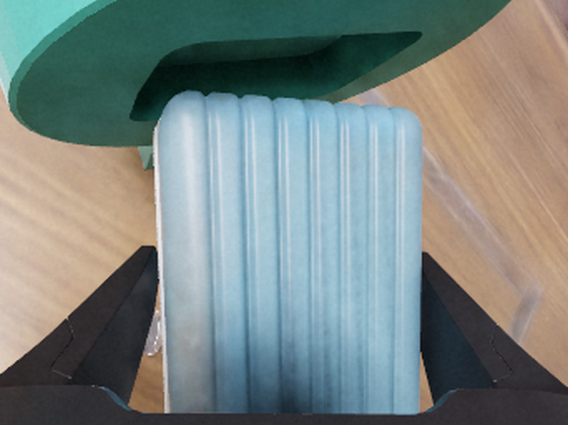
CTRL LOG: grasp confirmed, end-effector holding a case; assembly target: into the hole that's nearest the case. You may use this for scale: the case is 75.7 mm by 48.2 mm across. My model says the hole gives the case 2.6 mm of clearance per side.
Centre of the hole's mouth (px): [275, 78]
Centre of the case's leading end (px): [282, 110]
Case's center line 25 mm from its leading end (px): [284, 193]
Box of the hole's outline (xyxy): [121, 30, 437, 125]
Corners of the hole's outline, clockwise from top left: [163, 44], [437, 30], [330, 95], [121, 125]
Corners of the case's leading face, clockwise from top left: [178, 83], [408, 102], [349, 128], [170, 117]
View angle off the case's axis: 76.7°
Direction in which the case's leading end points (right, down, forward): [-0.01, -1.00, -0.09]
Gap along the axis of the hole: 8.6 mm
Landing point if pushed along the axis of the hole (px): [275, 82]

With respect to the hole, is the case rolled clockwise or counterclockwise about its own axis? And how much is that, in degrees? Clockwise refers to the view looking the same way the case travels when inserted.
12.5° counterclockwise

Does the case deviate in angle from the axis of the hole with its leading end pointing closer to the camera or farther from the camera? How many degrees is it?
2.4° farther

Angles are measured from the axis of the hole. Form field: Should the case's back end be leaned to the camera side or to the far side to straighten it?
The back end should be leaned 2.4° to the far side.

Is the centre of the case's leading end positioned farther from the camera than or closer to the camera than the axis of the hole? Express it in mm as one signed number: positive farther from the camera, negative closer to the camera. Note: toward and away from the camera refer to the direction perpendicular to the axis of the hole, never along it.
3.3

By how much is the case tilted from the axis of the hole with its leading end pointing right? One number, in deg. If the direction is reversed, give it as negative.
14.8

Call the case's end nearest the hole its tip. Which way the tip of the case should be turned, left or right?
It should be turned to the left.

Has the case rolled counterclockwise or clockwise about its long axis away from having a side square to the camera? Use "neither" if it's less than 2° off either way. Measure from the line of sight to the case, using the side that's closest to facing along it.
Clockwise
